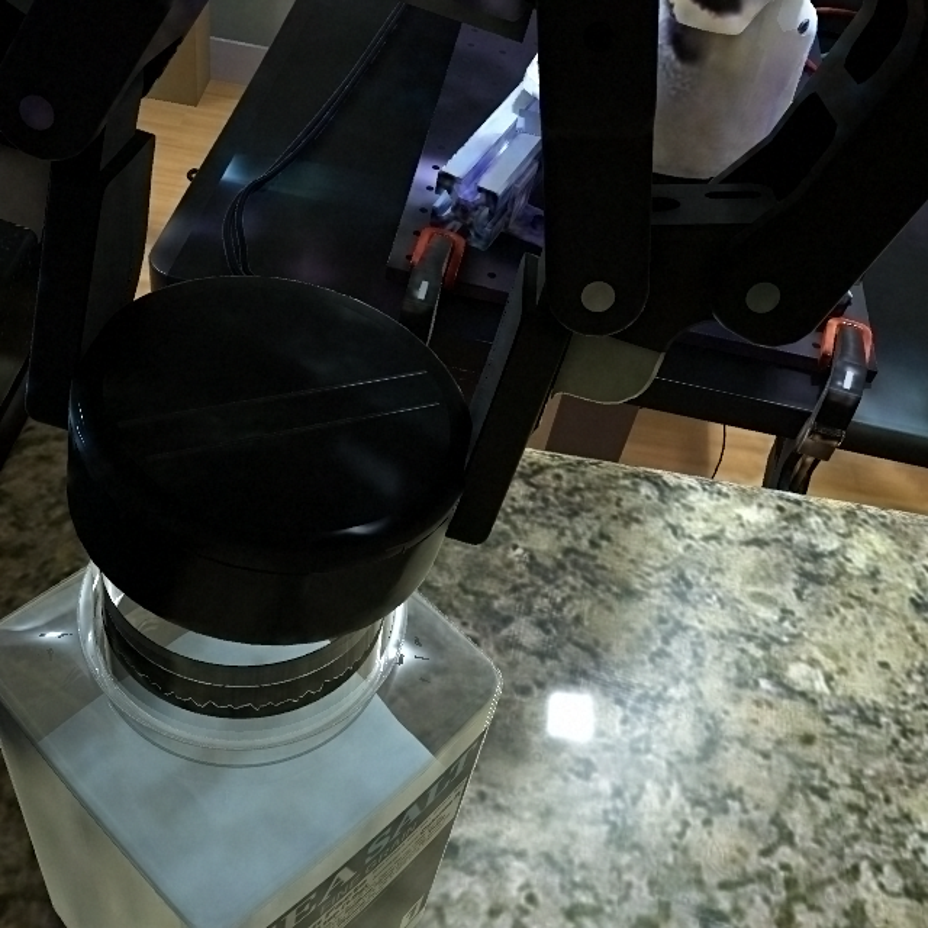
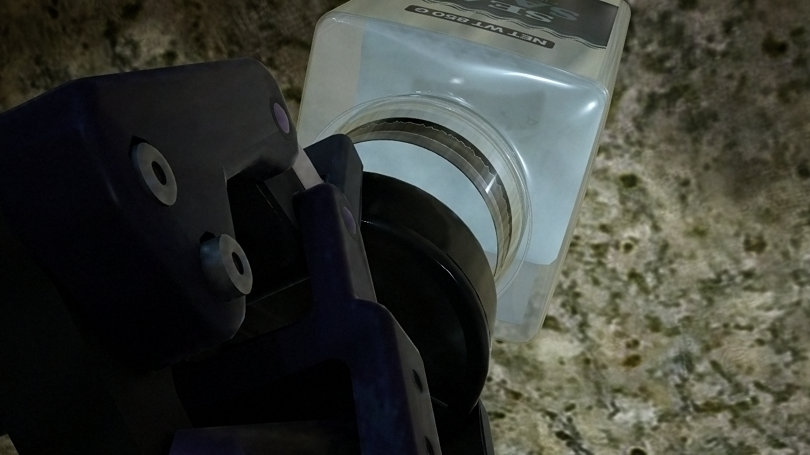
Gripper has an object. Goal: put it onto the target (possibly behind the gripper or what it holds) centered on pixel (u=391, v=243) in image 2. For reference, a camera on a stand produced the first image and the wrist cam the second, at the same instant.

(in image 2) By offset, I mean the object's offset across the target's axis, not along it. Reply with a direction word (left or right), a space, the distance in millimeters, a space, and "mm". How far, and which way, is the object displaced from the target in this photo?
left 2 mm
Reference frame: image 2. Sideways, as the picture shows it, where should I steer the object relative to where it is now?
Further right
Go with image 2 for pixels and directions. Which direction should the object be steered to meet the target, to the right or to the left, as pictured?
It should be steered to the right.
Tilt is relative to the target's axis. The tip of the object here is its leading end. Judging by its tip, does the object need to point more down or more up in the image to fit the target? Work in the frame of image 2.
down
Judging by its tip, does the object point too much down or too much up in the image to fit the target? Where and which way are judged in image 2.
up
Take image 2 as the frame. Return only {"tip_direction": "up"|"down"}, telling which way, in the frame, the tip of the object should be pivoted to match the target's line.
{"tip_direction": "down"}
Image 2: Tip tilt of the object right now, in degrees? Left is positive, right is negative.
+5.3°
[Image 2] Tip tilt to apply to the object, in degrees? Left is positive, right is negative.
-5.3°
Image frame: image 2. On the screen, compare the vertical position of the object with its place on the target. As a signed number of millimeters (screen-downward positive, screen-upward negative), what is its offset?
+4 mm
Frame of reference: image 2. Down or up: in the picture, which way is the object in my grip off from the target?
down
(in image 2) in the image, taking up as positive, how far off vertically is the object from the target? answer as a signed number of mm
-4 mm
